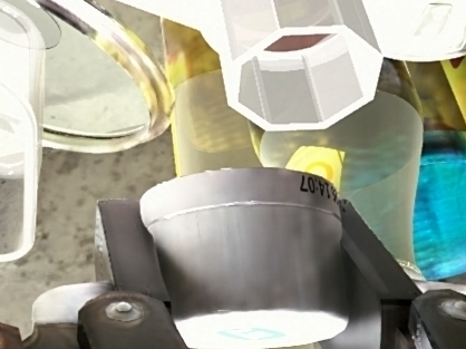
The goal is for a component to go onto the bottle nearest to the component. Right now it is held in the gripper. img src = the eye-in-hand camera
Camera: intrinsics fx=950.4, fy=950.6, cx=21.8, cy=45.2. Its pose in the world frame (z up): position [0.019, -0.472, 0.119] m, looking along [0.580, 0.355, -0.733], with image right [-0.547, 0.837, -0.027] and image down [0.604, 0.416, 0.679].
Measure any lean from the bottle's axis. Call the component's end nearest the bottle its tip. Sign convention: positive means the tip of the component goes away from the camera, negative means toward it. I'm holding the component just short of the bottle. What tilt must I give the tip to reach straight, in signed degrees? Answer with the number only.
21.1
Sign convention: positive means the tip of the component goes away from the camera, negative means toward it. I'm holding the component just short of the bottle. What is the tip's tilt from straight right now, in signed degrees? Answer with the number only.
-21.1
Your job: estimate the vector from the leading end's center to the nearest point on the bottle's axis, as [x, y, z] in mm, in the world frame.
[-17.2, 1.7, 0.0]
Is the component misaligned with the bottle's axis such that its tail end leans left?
Yes
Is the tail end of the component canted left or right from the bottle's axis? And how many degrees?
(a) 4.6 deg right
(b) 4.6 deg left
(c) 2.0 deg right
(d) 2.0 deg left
b
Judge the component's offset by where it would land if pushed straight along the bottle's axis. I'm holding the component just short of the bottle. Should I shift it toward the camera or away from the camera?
I should shift it toward the camera.
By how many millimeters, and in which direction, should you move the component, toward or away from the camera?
9.5 mm toward the camera
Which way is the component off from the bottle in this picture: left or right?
left
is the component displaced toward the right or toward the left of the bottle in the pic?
toward the left
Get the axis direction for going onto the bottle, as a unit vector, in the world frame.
[0.00, 0.00, -1.00]
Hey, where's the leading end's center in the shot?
(236, 196)
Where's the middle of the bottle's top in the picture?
(303, 81)
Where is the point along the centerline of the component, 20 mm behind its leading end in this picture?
(250, 321)
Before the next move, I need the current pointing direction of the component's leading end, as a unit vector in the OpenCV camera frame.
[-0.01, -0.90, 0.43]
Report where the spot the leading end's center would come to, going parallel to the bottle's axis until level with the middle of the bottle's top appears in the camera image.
(225, 134)
